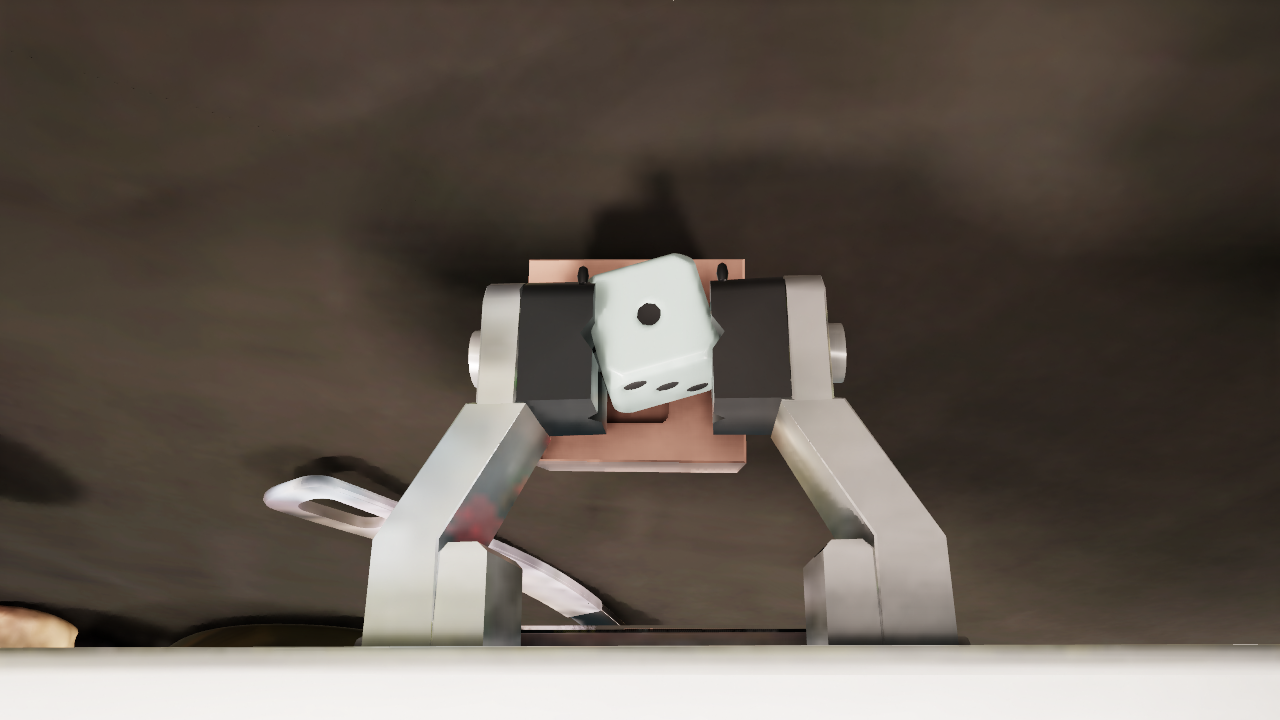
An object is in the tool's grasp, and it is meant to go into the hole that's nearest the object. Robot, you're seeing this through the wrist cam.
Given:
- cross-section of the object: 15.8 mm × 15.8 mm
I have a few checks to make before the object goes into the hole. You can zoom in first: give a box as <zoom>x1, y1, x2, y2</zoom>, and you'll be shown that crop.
<zoom>470, 220, 830, 580</zoom>
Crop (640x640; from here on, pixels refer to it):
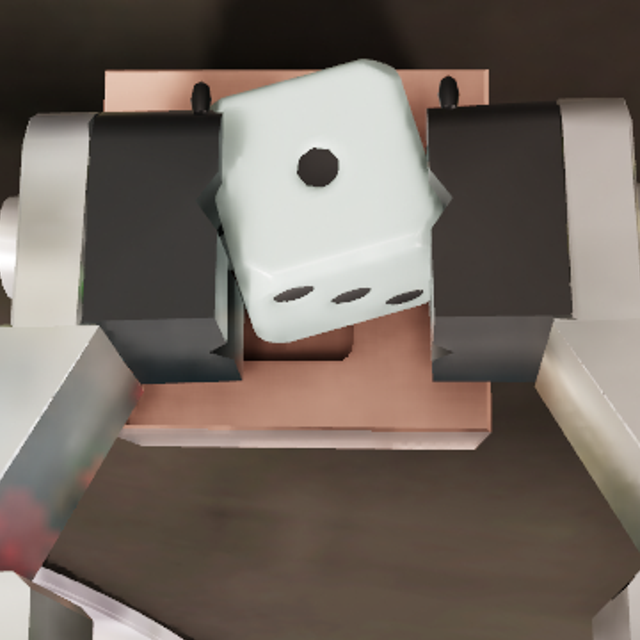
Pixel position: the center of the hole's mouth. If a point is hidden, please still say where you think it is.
[258, 266]
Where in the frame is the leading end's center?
[329, 239]
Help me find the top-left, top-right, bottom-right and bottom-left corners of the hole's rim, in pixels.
[166, 173], [354, 173], [352, 361], [160, 360]
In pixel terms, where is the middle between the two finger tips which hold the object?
[329, 130]
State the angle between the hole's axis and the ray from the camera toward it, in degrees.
11
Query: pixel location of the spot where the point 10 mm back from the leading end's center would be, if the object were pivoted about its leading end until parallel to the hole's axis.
[324, 214]
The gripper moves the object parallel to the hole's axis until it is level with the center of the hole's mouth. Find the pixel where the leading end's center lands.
[333, 255]
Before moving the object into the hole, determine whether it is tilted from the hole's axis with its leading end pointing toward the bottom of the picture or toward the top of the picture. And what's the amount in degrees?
9° down
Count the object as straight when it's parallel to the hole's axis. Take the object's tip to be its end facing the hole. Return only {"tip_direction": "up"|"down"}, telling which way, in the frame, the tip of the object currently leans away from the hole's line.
{"tip_direction": "down"}
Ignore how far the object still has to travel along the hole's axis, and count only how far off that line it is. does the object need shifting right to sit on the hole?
no
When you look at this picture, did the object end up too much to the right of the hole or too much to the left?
right
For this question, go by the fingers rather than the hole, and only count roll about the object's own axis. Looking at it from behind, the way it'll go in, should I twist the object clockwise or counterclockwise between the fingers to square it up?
clockwise
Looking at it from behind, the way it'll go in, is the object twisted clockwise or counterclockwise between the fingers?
counterclockwise
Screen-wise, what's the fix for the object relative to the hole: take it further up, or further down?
Take it further down on the screen.
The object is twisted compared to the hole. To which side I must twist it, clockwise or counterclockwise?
Clockwise
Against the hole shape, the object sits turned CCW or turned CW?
CCW
